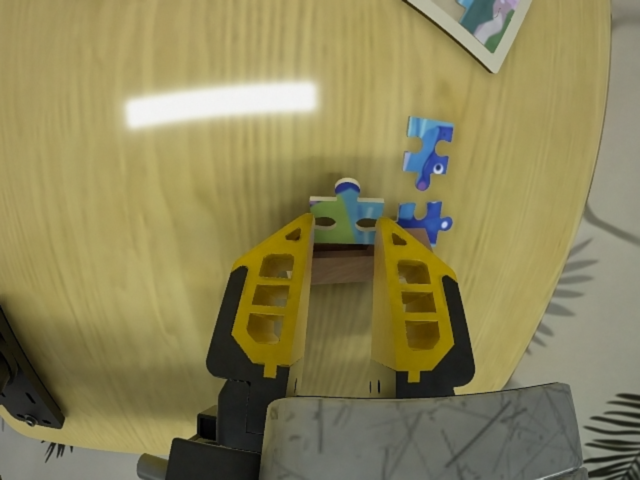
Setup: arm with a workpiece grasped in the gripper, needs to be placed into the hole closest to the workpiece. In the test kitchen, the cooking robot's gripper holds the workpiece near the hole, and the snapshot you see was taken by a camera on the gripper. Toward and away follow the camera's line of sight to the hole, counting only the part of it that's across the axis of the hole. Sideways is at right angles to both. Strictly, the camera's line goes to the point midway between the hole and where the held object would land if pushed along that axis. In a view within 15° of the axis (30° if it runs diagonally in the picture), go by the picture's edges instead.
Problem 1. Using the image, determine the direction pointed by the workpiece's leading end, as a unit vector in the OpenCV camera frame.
[0.04, 0.54, 0.84]

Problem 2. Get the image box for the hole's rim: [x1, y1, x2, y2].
[309, 242, 372, 251]

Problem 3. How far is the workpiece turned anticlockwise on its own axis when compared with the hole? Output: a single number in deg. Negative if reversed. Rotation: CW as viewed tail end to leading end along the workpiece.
-11

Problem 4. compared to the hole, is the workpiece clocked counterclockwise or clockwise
clockwise

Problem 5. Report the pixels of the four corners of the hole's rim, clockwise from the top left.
(309, 244), (370, 242), (372, 249), (310, 251)

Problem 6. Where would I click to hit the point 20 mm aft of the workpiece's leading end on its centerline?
(346, 214)

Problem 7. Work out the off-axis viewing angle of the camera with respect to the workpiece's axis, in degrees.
33

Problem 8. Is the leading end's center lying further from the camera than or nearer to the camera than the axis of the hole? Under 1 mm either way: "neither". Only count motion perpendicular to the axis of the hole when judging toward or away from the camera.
neither

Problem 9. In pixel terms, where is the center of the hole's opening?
(341, 247)

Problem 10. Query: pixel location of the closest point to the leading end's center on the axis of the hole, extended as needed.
(344, 241)

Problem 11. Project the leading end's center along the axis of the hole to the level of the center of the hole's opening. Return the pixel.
(342, 246)

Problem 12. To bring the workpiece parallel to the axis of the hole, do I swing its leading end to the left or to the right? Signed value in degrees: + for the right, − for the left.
-12

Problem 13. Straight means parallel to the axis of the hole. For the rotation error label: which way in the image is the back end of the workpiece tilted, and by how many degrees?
Left, 12°

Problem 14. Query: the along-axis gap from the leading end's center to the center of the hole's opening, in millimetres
4.8

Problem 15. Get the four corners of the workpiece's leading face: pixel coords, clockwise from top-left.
(313, 238), (375, 240), (376, 244), (313, 242)

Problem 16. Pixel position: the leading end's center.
(344, 241)

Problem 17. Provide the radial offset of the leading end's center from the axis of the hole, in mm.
0.5
